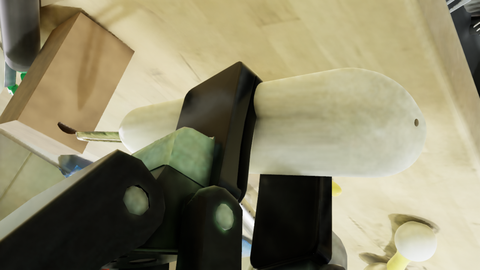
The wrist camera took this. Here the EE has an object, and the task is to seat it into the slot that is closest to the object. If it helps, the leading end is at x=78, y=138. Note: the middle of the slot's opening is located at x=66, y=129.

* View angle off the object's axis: 21 degrees
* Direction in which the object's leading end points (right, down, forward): [-0.66, 0.03, 0.75]
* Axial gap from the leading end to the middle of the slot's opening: 8 mm
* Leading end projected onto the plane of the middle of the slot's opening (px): x=72, y=139

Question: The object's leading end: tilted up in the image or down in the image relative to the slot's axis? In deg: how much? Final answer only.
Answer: 1 degree up

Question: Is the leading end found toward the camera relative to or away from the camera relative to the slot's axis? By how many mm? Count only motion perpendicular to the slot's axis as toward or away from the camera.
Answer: 2 mm away

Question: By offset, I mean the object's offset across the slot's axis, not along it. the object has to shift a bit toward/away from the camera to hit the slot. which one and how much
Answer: toward, 2 mm

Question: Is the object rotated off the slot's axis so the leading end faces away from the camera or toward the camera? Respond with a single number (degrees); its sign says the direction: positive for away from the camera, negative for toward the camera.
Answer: 0
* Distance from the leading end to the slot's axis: 6 mm
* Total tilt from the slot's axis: 1 degree
